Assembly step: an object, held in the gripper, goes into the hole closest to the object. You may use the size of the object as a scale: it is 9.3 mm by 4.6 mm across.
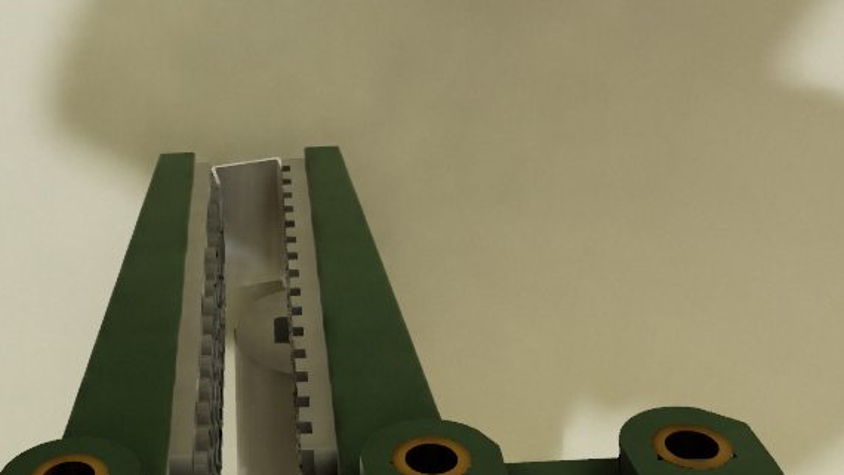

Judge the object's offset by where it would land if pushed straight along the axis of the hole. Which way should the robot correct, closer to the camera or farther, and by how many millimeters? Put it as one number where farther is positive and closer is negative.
+11 mm
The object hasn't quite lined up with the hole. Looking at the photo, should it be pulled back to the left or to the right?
It should be pulled back to the right.
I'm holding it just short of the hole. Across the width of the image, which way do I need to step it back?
To the right.
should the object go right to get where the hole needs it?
yes
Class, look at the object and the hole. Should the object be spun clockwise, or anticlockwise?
clockwise
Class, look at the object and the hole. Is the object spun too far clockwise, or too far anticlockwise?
anticlockwise
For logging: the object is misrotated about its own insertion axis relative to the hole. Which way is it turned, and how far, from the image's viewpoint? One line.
counterclockwise 12 degrees
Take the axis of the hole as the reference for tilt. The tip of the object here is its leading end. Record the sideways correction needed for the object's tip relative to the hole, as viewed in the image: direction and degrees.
Left, 2°
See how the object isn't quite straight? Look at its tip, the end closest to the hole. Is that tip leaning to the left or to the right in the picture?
Right
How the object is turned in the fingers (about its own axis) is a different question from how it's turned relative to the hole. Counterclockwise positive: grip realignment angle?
-11°
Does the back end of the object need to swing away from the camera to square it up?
Yes
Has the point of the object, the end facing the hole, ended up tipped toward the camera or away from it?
Away from it
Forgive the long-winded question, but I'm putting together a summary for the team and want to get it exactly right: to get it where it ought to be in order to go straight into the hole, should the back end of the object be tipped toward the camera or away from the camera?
Away
